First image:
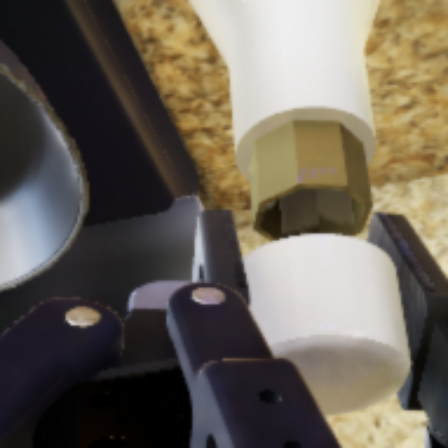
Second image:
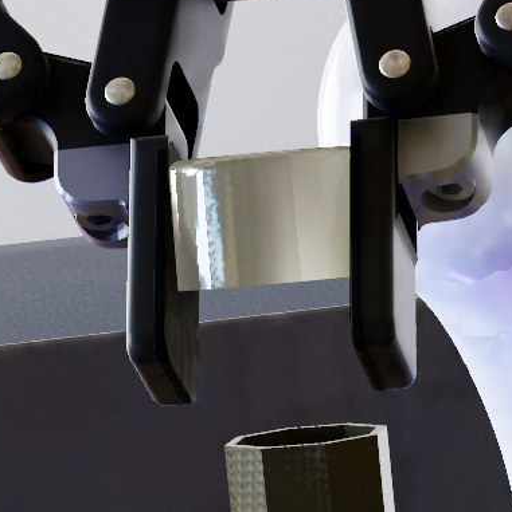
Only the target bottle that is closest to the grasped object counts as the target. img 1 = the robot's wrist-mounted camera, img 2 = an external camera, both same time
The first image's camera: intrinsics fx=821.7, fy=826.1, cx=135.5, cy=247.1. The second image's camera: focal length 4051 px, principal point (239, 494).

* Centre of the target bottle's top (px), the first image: (311, 218)
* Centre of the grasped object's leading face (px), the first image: (310, 284)
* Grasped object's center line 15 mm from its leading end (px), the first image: (318, 356)
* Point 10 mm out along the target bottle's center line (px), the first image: (315, 258)
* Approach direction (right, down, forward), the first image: [0.03, -0.84, 0.53]
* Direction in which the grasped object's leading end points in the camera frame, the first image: [0.03, -0.80, 0.59]
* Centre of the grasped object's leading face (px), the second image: (275, 282)
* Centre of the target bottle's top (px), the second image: (305, 435)
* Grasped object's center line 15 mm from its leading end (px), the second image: (266, 185)
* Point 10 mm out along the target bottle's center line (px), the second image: (299, 370)
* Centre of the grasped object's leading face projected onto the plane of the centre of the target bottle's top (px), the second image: (289, 427)
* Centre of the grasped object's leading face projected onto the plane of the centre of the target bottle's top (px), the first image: (300, 185)
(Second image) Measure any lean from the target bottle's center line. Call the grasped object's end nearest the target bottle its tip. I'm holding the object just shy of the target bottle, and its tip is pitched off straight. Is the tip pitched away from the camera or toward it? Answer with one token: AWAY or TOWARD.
TOWARD
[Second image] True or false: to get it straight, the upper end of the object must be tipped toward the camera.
True
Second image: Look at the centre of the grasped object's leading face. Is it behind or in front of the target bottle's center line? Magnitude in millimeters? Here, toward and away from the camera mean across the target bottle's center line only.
Behind, 12.0 mm
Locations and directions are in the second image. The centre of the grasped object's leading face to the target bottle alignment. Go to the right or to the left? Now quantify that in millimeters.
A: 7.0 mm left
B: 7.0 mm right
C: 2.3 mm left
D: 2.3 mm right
D
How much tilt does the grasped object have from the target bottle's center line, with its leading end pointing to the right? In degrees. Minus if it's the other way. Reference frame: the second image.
-1
